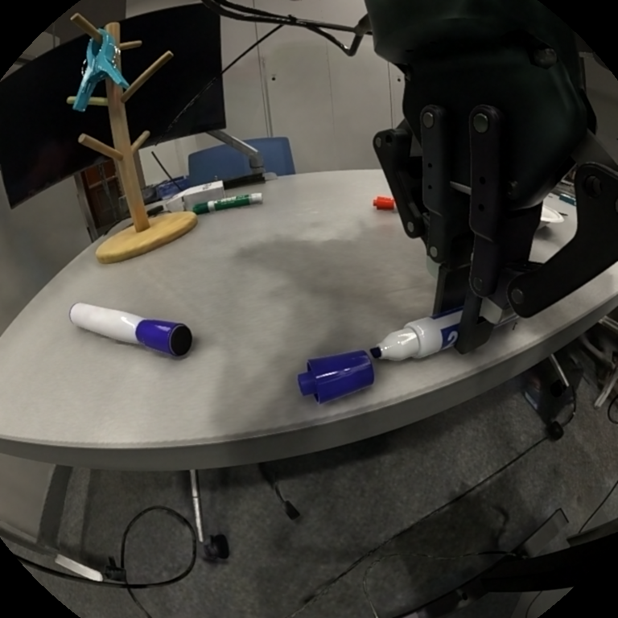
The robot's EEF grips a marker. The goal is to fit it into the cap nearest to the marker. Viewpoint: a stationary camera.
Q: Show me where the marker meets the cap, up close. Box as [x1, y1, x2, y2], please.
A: [340, 280, 460, 400]
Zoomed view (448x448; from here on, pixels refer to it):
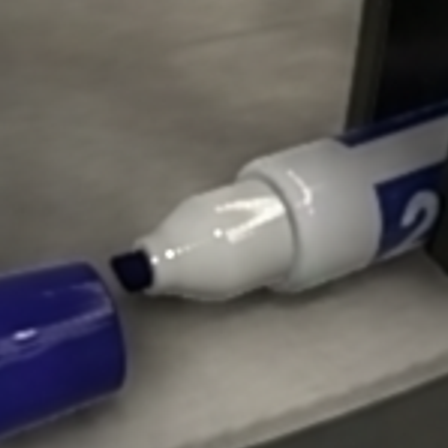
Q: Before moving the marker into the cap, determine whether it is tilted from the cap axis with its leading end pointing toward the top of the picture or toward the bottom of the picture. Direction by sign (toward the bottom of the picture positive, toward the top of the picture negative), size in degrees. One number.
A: 0.7
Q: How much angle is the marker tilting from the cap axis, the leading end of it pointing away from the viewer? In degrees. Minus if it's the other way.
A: 0.0
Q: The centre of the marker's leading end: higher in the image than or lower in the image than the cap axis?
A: Higher
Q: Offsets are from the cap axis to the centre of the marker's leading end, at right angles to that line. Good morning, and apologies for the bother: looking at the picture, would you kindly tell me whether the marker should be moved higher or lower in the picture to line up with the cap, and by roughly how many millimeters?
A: Lower, by 5.2 mm
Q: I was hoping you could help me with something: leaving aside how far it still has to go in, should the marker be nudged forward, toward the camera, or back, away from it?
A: forward
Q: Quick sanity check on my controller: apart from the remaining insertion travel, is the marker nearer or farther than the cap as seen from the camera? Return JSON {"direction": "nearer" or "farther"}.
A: {"direction": "farther"}
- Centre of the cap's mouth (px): [97, 326]
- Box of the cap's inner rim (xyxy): [73, 268, 123, 384]
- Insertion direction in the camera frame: [-0.96, 0.21, -0.17]
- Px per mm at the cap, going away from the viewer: 2.9
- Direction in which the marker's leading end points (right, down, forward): [-0.96, 0.22, -0.17]
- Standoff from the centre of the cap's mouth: 4.6 mm
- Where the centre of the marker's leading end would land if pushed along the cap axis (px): [74, 285]
